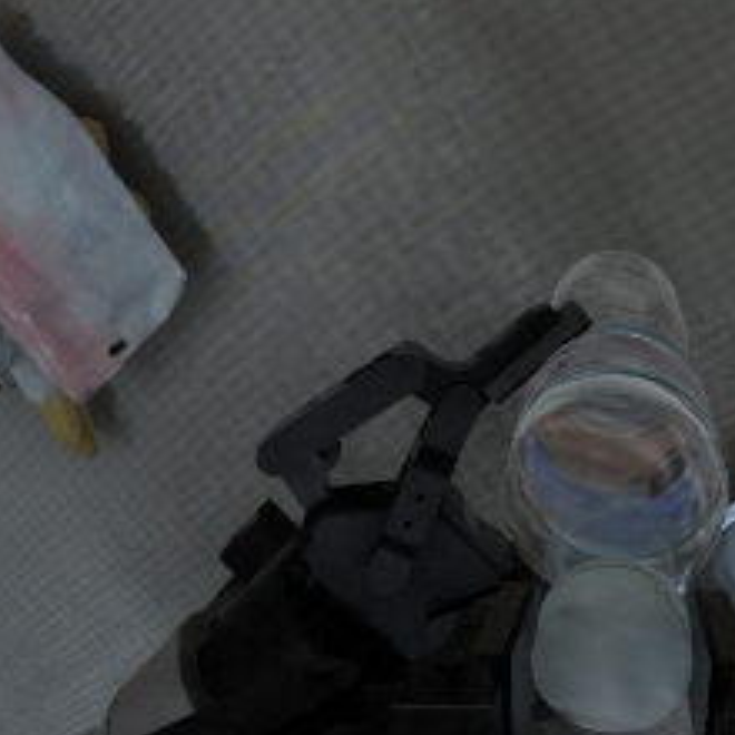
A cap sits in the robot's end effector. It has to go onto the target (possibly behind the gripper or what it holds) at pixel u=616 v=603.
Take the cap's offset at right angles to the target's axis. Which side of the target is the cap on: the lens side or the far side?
the far side

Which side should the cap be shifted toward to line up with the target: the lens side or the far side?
the lens side

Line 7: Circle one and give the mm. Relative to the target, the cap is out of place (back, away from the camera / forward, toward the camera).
Back, away from the camera, 2 mm

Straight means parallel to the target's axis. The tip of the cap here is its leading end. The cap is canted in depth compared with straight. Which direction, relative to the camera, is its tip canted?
Away from the camera
